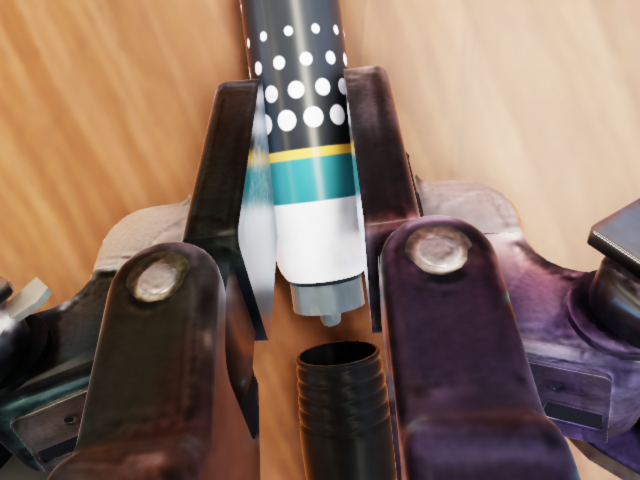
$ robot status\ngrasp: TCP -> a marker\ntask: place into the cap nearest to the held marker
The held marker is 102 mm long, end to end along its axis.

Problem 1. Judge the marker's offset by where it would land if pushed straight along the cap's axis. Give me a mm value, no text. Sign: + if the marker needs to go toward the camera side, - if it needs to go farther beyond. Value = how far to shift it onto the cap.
-1.8
